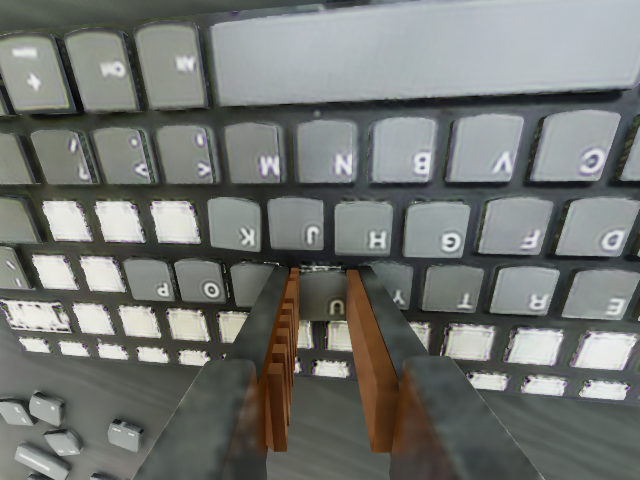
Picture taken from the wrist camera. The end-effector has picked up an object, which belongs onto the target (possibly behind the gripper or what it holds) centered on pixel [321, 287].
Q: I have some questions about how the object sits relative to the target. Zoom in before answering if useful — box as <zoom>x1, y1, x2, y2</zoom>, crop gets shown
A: <zoom>260, 240, 360, 340</zoom>
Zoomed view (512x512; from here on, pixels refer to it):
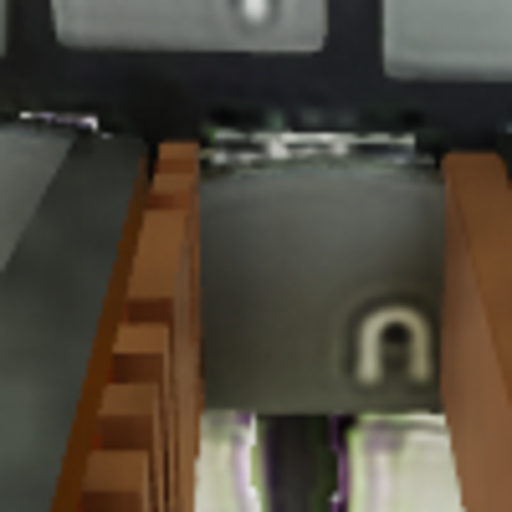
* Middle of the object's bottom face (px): [321, 278]
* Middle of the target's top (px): [316, 243]
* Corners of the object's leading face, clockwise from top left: [184, 153], [462, 156], [448, 395], [187, 393]
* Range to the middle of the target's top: 7.7 cm
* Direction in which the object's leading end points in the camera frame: [-0.01, -0.30, 0.95]
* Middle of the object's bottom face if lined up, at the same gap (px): [309, 277]
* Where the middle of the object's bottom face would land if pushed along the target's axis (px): [327, 245]
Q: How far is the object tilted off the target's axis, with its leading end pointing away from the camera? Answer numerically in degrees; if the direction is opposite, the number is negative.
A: +3
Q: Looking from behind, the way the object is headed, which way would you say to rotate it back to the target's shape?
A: Counterclockwise.
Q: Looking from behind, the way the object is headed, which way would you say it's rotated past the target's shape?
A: Clockwise.
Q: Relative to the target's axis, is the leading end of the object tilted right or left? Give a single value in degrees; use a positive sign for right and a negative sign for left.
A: -7
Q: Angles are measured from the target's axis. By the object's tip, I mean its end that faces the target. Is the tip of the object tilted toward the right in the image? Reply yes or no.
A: no
